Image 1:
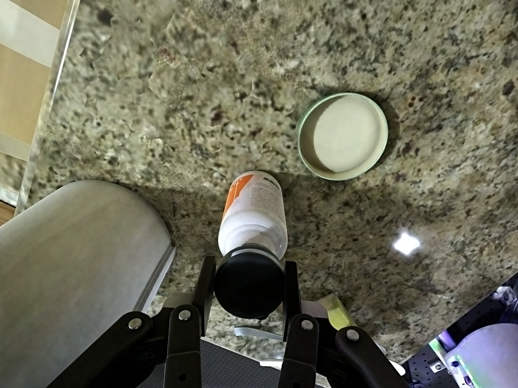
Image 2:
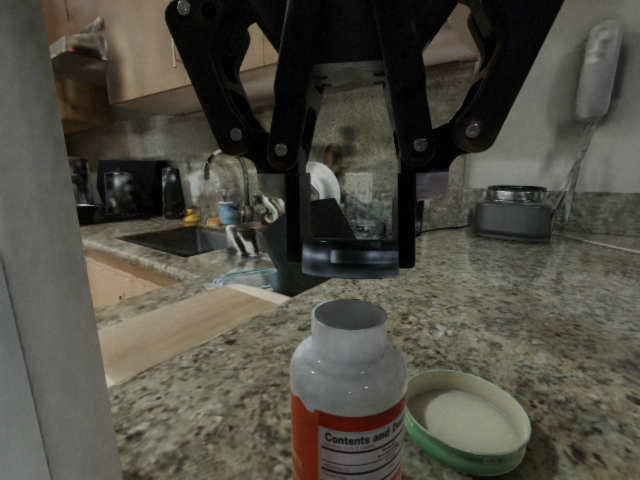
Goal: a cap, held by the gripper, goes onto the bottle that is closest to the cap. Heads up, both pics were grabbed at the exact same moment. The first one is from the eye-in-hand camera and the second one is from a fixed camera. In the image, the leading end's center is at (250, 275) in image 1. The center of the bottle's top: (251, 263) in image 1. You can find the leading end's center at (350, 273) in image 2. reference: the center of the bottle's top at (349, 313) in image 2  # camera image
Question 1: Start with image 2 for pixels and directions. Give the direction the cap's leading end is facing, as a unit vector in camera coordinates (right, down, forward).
[-0.02, 1.00, 0.01]
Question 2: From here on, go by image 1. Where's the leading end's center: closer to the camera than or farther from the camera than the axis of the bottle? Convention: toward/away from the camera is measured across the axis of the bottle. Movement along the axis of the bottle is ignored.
Closer
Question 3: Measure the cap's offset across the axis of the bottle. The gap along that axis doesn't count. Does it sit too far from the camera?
No.
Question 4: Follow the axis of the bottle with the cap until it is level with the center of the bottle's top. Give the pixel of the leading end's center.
(251, 258)
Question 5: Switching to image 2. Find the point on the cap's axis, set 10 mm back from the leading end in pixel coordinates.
(350, 249)
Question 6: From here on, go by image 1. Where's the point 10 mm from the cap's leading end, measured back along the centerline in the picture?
(250, 284)
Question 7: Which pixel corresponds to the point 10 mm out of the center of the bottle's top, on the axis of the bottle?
(251, 273)
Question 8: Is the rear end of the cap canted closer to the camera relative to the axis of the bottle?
Yes
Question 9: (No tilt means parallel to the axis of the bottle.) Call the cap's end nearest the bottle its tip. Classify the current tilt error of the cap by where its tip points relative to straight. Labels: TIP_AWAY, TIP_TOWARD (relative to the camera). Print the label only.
TIP_AWAY
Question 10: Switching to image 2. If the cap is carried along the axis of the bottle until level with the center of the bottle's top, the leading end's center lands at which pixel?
(349, 309)
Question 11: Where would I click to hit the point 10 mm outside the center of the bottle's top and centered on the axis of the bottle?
(349, 290)
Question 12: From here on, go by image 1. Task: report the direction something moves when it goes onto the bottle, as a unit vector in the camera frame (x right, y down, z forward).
[0.01, -0.44, 0.90]
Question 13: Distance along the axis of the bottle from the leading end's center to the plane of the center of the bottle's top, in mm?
16.4 mm
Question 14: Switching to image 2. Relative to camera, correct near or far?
Near
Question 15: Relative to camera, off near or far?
Far
